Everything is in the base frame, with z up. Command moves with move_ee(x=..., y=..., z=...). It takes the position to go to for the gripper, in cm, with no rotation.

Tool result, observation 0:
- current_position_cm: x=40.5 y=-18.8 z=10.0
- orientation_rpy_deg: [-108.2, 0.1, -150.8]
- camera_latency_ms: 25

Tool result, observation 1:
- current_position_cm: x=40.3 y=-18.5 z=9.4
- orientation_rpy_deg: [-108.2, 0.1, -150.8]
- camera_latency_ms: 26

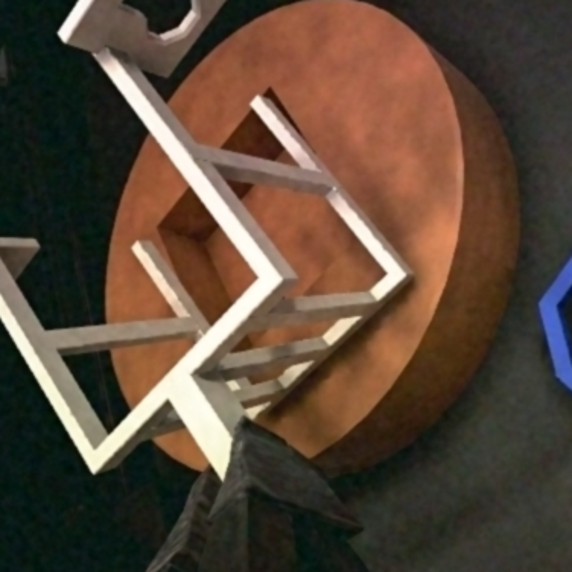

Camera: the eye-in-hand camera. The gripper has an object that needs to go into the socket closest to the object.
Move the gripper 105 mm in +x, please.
move_ee(x=50.8, y=-18.5, z=9.4)
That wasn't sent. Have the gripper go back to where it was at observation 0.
move_ee(x=40.5, y=-18.8, z=10.0)
